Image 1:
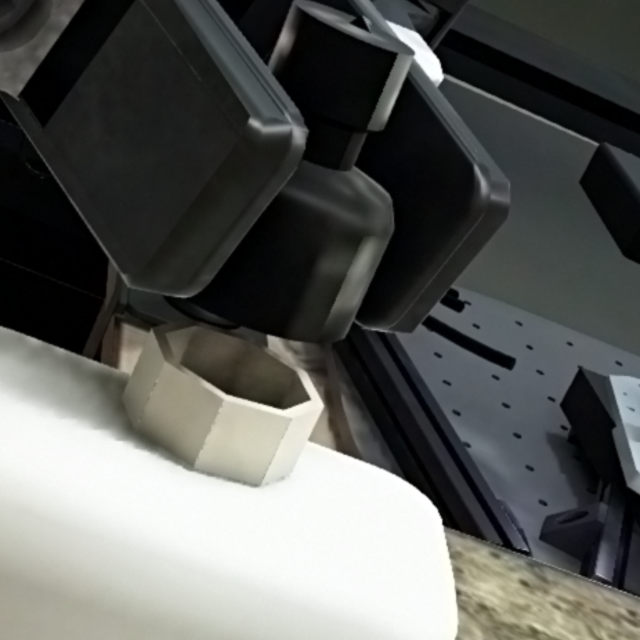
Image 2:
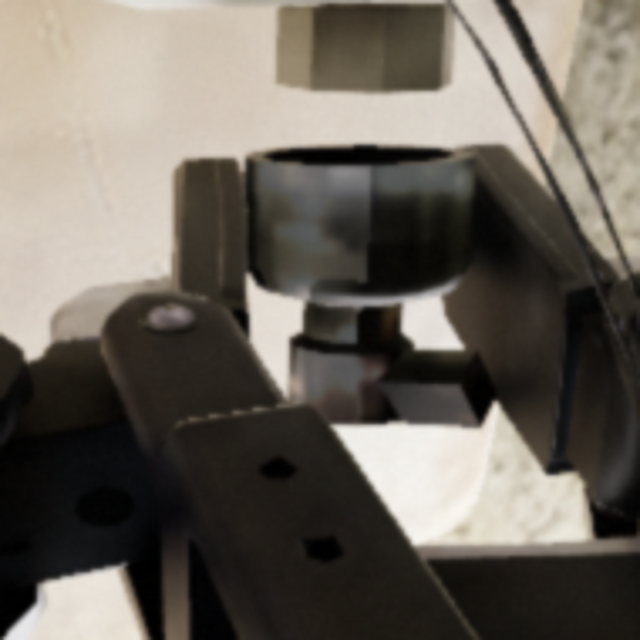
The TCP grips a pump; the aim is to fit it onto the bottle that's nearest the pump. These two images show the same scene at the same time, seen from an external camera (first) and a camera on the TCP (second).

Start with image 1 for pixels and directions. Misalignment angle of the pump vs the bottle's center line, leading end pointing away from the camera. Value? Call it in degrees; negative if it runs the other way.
-1

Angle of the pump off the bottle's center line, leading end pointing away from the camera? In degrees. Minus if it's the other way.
-1

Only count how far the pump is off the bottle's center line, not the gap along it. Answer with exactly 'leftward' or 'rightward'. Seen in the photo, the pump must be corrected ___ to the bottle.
rightward

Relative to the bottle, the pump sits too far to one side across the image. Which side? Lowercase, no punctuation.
left

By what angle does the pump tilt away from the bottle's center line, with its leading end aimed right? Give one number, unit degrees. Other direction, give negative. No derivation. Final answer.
1

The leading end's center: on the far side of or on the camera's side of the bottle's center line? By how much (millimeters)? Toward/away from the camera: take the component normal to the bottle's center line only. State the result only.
Far side, 1 mm

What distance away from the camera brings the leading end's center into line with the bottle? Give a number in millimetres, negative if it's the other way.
-1
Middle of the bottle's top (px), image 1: [238, 367]
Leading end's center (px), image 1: [243, 295]
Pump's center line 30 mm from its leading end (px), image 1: [355, 30]
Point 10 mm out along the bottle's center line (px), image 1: [275, 285]
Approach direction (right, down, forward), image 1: [-0.43, 0.83, 0.36]
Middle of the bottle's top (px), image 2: [363, 83]
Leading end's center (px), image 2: [357, 150]
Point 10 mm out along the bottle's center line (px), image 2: [360, 171]
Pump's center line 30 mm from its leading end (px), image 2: [348, 406]
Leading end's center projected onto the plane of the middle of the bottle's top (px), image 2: [360, 86]
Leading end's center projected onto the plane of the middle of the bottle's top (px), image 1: [218, 352]
